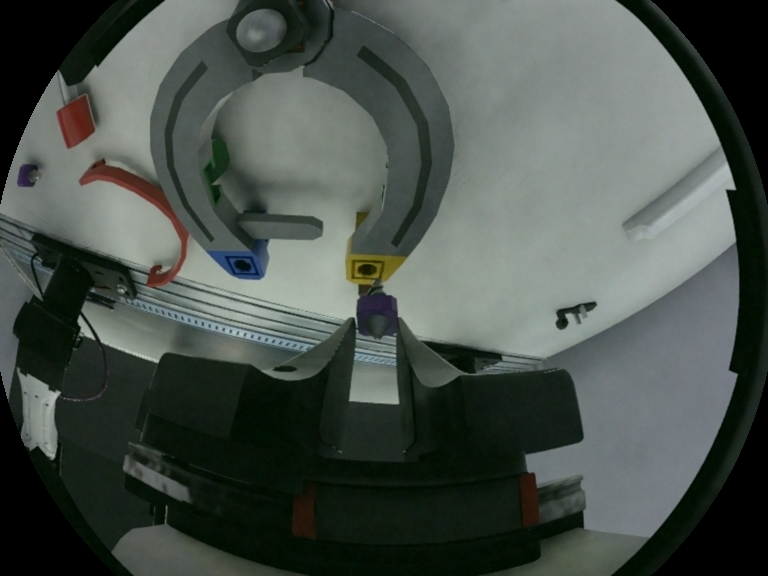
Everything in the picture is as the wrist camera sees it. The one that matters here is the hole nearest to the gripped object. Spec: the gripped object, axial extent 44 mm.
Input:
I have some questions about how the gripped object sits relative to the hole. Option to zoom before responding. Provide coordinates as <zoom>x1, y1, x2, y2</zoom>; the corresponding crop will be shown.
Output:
<zoom>330, 250, 430, 350</zoom>
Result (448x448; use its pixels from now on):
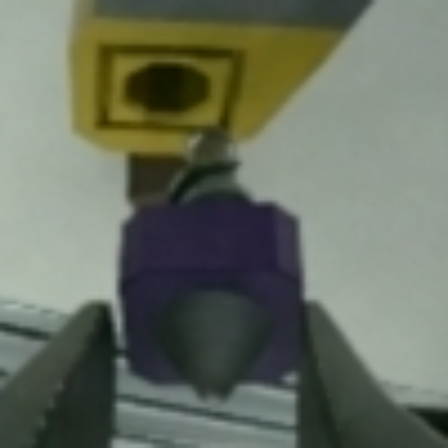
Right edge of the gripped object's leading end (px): (232, 136)
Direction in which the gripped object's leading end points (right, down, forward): [-0.03, -0.68, 0.73]
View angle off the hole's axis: 53°
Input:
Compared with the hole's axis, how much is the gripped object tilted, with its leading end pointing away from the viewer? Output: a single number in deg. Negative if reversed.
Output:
+14
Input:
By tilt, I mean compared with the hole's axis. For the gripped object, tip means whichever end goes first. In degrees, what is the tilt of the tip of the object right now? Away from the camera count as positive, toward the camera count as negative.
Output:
+14°
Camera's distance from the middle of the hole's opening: 16.9 cm
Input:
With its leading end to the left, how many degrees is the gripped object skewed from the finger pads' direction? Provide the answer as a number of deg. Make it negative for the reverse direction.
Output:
+2
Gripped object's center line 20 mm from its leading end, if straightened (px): (212, 267)
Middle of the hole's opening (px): (168, 92)
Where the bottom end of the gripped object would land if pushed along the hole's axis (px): (208, 89)
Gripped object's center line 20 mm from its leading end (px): (211, 243)
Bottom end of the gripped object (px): (209, 136)
